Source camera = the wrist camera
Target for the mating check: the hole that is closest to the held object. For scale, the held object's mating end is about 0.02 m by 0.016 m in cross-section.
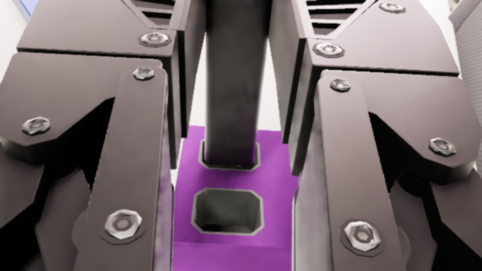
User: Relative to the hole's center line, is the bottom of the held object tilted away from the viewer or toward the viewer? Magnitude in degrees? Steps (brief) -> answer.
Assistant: If it were straight, the held object would be seen about 48° from end-on
It's seen about 48° from end-on
Its back end leans 48 - 48 = 0°
Answer: 0°

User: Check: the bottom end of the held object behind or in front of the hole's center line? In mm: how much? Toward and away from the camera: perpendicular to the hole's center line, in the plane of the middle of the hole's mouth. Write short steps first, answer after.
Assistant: Bottom at (229, 157), hole at (229, 152)
Gap along the axis ≈ 1.5 mm
Pushed straight in, it lands at (229, 160)
Its miss has a component of 7.5 px toward the viewer
Scale that way ≈ 1.59 px/mm
Offset = 7.5 / 1.59 = 4.7 mm
Answer: in front, 4.7 mm
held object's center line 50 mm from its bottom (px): (236, 47)
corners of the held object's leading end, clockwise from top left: (209, 146), (249, 148), (250, 169), (207, 167)
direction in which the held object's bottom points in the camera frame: [-0.06, 0.78, 0.63]
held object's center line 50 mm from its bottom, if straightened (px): (238, 48)
